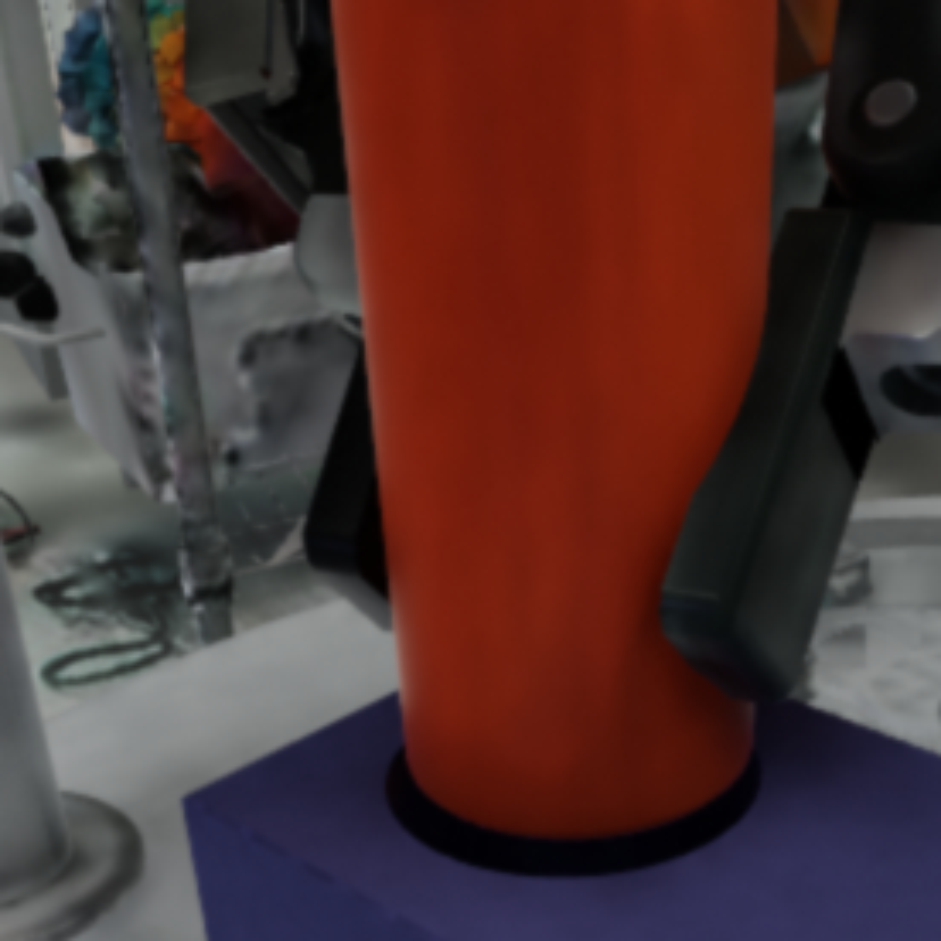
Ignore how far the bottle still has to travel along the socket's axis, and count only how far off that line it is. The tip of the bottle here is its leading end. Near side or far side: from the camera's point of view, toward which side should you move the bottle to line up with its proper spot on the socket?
Near side
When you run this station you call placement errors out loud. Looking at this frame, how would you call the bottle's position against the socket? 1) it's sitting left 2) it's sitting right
2
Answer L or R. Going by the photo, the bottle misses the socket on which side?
R
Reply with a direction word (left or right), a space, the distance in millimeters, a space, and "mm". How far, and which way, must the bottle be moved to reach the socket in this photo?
left 0.8 mm
